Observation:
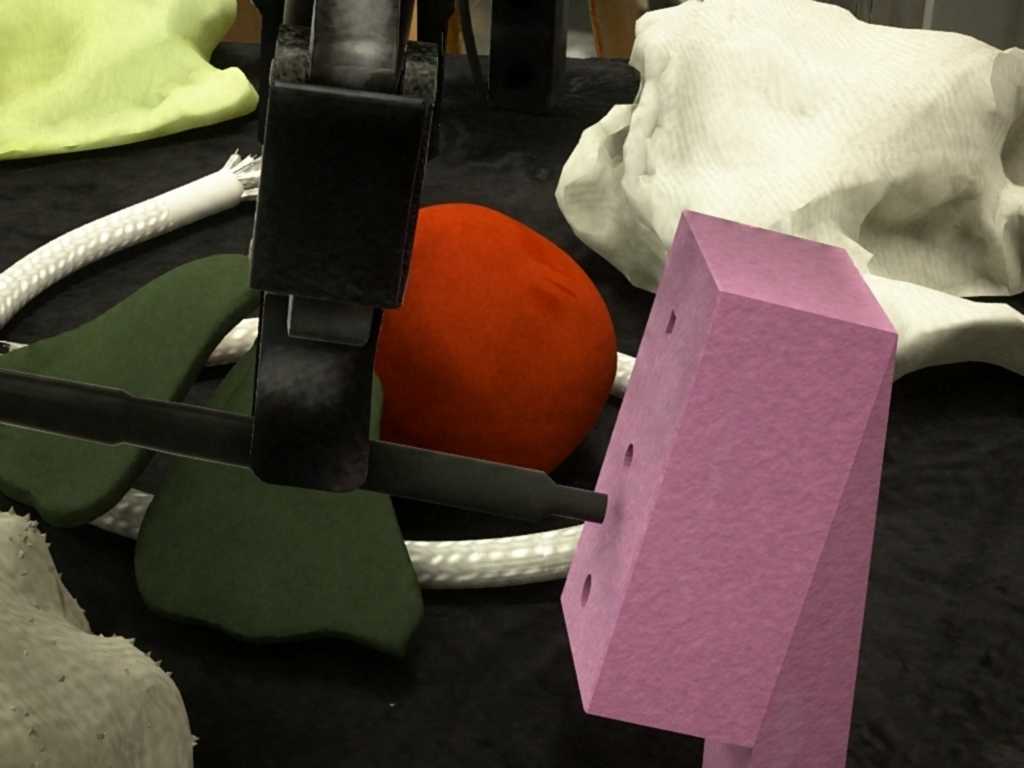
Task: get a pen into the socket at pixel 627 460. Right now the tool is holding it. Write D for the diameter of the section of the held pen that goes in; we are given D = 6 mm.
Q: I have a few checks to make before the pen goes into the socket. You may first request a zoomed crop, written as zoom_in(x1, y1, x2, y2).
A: zoom_in(410, 390, 650, 630)
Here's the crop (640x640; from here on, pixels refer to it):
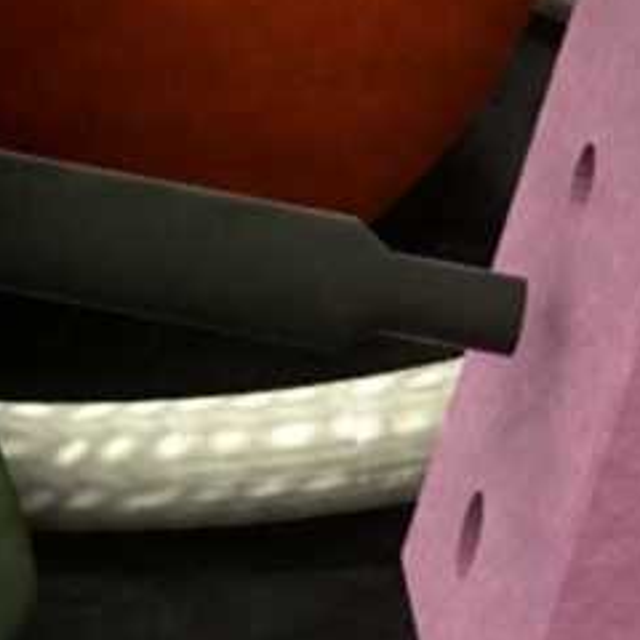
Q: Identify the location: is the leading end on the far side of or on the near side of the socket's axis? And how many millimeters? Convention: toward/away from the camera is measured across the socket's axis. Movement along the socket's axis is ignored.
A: Near side, 1.0 mm
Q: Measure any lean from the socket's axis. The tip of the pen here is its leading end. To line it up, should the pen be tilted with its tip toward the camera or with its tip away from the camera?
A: Tilt it 4° with its tip away from the camera.
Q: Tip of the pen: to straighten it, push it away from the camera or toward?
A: Away
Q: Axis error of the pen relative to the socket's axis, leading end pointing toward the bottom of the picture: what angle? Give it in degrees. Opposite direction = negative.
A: -2
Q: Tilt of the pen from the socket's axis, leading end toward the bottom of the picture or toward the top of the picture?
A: Up
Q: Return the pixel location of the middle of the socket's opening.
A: x=580, y=188
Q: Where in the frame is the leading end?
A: x=518, y=317
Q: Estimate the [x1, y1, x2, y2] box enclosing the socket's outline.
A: [565, 142, 595, 235]
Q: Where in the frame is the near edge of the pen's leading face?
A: x=524, y=319
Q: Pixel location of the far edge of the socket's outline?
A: x=570, y=186
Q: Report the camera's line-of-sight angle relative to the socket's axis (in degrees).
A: 77 deg
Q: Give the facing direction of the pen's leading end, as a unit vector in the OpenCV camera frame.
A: [0.98, 0.19, 0.11]
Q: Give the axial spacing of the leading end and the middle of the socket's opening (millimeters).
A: 2.7 mm
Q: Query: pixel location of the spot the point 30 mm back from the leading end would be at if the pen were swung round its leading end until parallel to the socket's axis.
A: x=124, y=228
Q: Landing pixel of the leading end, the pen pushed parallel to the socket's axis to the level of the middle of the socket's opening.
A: x=552, y=325
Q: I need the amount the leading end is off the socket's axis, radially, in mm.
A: 10.3 mm
